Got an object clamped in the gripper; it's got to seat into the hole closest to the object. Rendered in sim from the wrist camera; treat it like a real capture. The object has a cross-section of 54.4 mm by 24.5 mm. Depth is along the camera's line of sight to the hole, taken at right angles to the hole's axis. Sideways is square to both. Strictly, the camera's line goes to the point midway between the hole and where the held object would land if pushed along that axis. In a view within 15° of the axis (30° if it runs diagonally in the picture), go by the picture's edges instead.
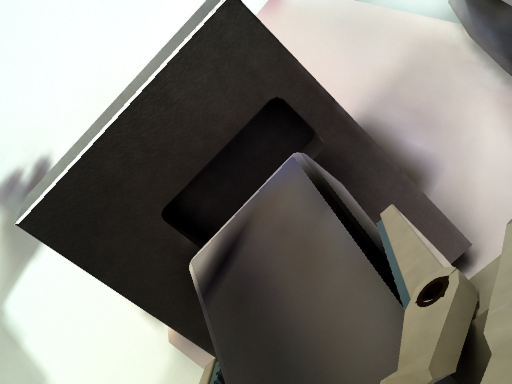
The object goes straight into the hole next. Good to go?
No. Tilt the object's rear end 3° left and 10° towards the camera, pivoting on its leading end. Roll it 3° clockwise, as seen from its rear end. Move the object 16 mm towards the camera. Then slide it straight in.
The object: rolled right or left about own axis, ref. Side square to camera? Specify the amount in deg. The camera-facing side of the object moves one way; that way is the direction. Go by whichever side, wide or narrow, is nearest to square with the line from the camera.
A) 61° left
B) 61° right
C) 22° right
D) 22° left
D
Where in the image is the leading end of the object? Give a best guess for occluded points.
[263, 222]
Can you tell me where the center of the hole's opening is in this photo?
[243, 179]
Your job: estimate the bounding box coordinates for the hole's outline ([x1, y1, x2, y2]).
[156, 92, 328, 257]
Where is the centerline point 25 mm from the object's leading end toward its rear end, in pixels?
[288, 269]
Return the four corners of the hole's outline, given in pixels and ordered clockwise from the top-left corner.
[276, 92], [328, 144], [212, 257], [156, 215]
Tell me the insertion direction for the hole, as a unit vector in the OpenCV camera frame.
[-0.19, -0.40, 0.90]
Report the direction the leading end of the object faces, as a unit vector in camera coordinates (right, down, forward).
[-0.29, -0.52, 0.80]
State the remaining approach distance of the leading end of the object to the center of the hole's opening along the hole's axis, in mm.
3 mm
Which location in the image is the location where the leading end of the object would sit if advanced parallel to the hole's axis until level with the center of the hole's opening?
[261, 218]
